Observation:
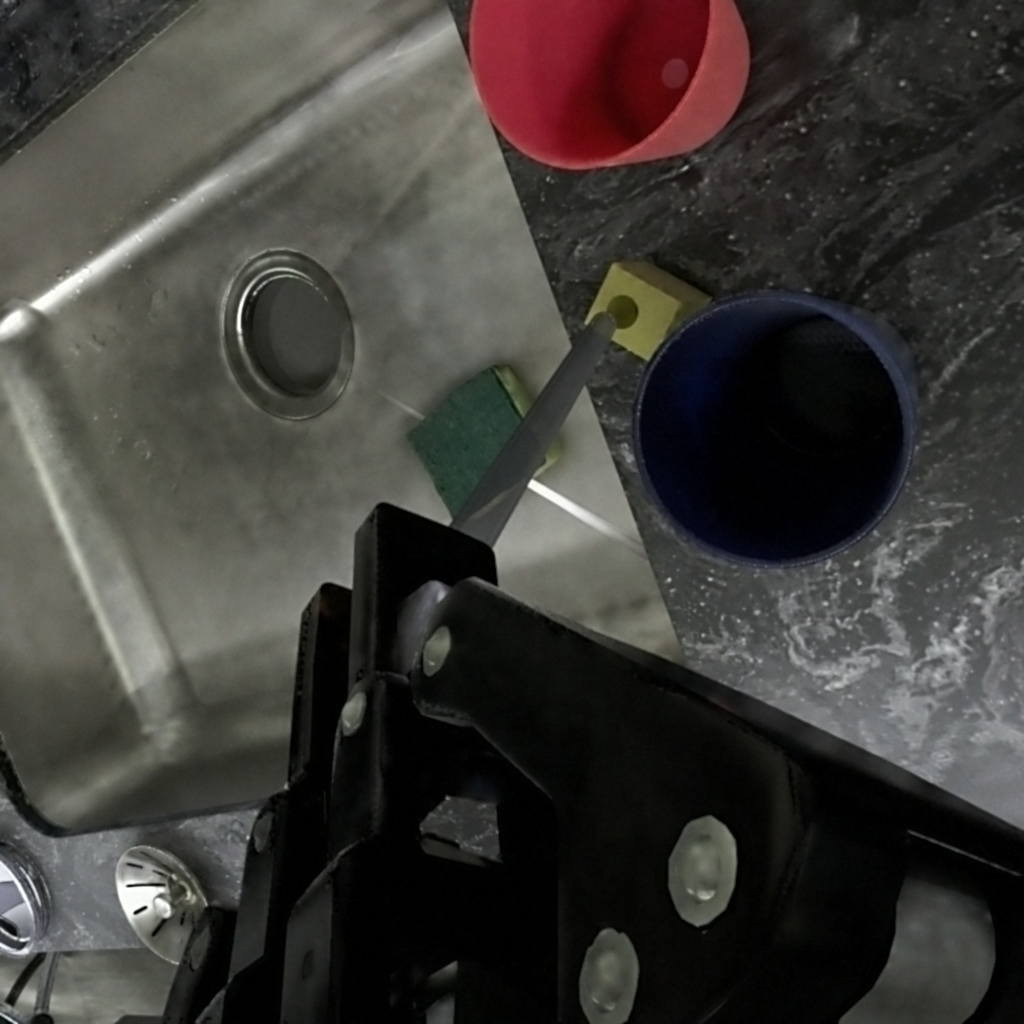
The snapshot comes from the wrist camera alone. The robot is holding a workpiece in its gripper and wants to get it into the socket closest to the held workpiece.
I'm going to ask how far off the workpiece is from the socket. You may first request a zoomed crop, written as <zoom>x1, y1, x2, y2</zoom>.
<zoom>530, 250, 680, 400</zoom>
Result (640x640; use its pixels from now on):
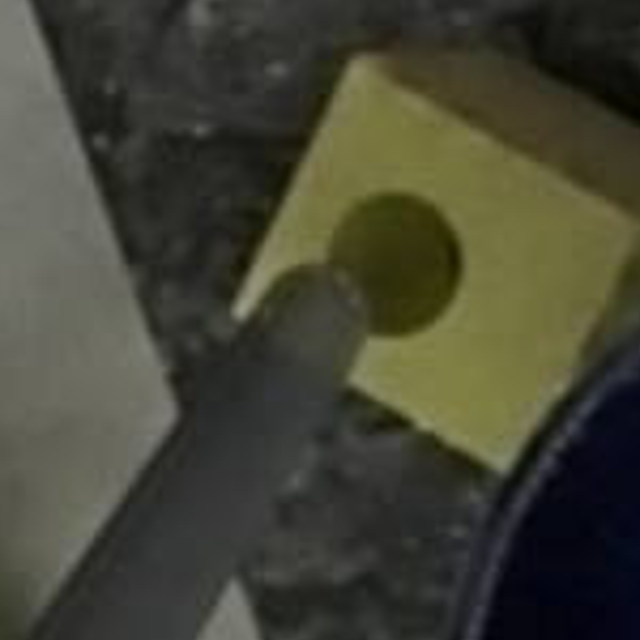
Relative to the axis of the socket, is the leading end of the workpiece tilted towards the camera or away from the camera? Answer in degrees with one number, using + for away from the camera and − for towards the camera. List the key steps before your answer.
Leading end at (314, 318)
50 mm back along its center line: (216, 475)
If it were straight, that would be at (52, 365)
The difference has a component of 132.3 px towards the camera
At about 12.64 px/mm, that's 132.3 / 12.64 = 10.5 mm
Its rear end leans asin(10.5 / 50) = 12° that way, so its leading end points away from the camera
Answer: 12
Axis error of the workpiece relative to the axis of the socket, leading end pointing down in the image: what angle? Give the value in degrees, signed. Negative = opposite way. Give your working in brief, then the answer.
Leading end at (314, 318)
50 mm back along its center line: (216, 475)
If it were straight, that would be at (52, 365)
The difference has a component of 135.1 px down in the image
At about 14.08 px/mm, that's 135.1 / 14.08 = 9.6 mm
Its rear end leans asin(9.6 / 50) = 11° that way, so its leading end points up in the image
Answer: -11
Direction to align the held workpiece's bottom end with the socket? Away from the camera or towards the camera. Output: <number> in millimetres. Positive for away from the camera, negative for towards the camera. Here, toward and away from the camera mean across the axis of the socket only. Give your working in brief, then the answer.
Leading end at (314, 318), socket at (393, 265)
Gap along the axis ≈ 10.3 mm
Pushed straight in, it lands at (360, 310)
Its miss has a component of 38.7 px away from the camera
Scale that way ≈ 11.11 px/mm
Offset = 38.7 / 11.11 = 3.5 mm
Answer: -3.5
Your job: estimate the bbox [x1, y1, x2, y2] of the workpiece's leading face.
[259, 262, 370, 373]
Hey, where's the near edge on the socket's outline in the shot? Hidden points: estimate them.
(461, 253)
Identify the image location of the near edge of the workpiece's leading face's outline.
(369, 306)
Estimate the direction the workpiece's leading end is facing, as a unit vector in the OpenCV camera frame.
[0.23, -0.40, 0.89]
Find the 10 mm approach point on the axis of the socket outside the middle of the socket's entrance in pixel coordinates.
(349, 272)
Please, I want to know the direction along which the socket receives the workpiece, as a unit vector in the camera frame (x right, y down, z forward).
[0.46, -0.24, 0.86]
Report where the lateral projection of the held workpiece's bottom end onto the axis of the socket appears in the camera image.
(347, 272)
